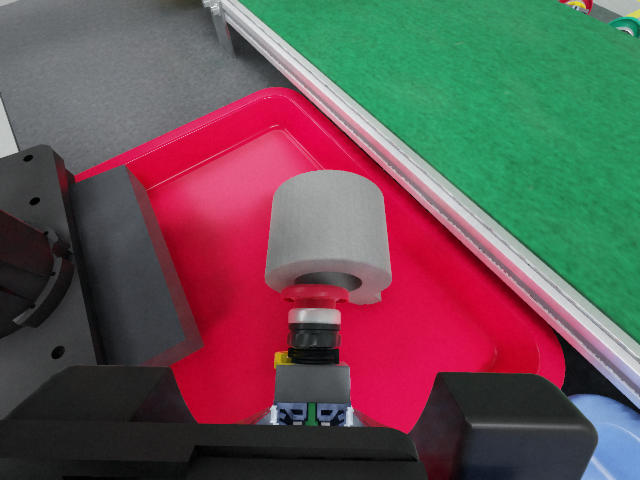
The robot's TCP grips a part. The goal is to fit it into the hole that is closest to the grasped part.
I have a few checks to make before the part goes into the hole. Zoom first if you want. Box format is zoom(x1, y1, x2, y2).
zoom(170, 190, 460, 480)
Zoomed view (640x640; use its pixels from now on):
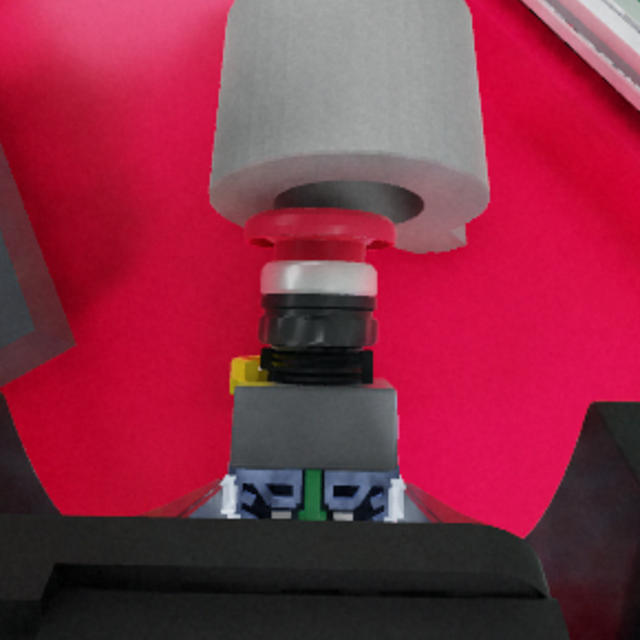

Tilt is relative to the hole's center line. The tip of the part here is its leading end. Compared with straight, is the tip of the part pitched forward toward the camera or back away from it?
The tip is pitched forward toward the camera.

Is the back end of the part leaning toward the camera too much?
No

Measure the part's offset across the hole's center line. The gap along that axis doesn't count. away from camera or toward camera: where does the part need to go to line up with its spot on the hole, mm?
away from camera, 5.0 mm
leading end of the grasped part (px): (320, 213)
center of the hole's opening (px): (348, 207)
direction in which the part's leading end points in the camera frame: [0.02, -0.95, 0.31]
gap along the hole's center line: 3.4 mm
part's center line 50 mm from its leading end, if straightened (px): (316, 426)
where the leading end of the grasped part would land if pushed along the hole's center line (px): (321, 200)
